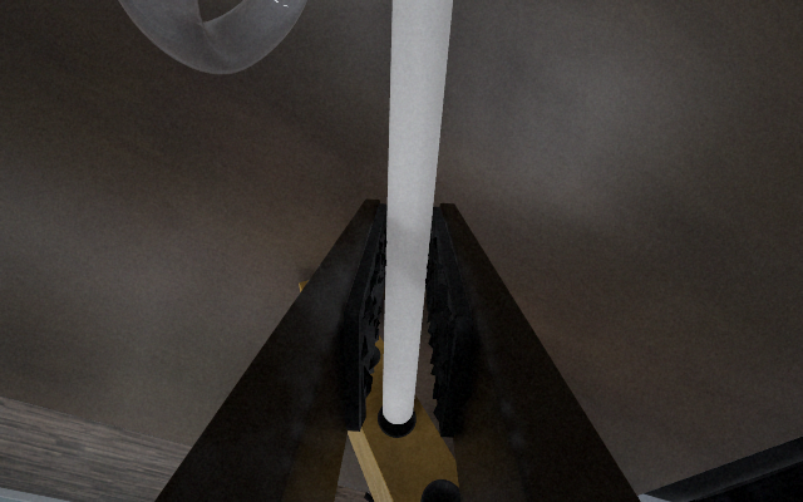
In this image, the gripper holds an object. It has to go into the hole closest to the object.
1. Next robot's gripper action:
Swing the object's tail end 4° towards the camera, pivoting on its leading end. Shift the object 2 mm towards the camera. Then guide it straight in.

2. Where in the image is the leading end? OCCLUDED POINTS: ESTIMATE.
(397, 410)

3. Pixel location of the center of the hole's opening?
(396, 417)

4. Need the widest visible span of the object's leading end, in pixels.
30 px

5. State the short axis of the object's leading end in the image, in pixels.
28 px

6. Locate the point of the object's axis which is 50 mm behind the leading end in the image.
(403, 308)

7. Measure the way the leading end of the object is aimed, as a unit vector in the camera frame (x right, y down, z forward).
[-0.04, 0.86, 0.52]

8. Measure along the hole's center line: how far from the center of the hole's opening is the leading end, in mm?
2 mm

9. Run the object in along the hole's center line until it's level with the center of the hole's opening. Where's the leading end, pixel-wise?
(397, 413)

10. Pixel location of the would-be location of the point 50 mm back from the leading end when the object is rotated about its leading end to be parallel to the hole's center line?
(403, 317)
